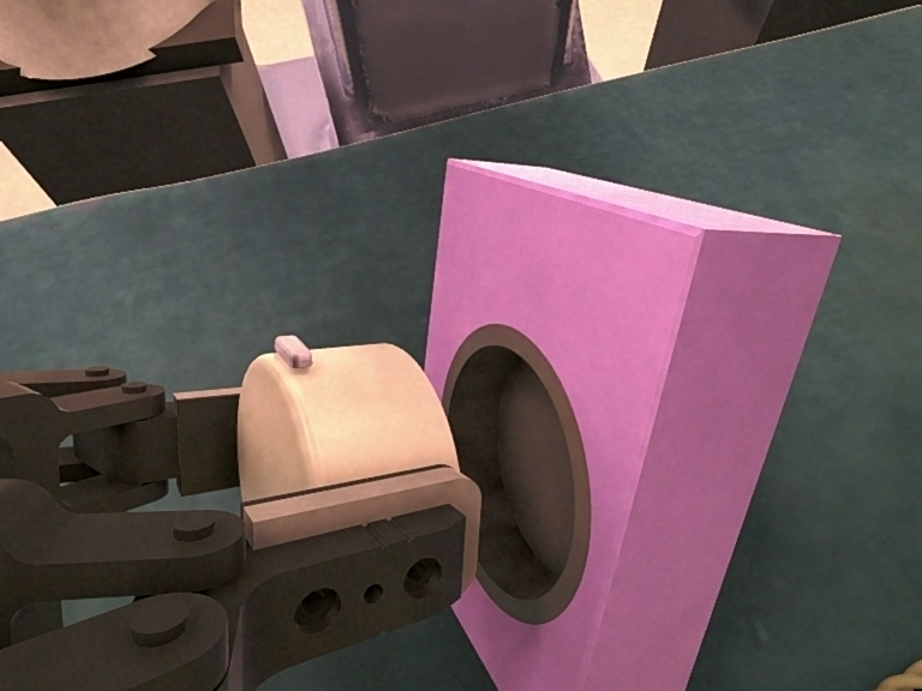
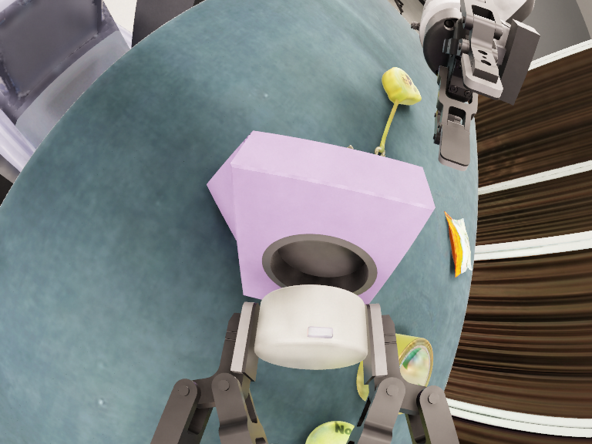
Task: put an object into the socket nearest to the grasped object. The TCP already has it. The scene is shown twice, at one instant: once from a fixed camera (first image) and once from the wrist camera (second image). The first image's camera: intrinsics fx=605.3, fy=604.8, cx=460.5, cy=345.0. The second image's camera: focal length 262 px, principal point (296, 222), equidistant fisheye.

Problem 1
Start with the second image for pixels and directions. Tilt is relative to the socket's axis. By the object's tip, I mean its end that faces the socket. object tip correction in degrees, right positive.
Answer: 7
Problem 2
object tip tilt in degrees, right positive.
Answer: -7
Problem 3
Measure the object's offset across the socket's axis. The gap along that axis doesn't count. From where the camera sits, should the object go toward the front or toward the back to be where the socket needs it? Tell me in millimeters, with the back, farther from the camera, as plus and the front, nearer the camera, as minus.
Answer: +4 mm
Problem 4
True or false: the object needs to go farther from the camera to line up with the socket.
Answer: True
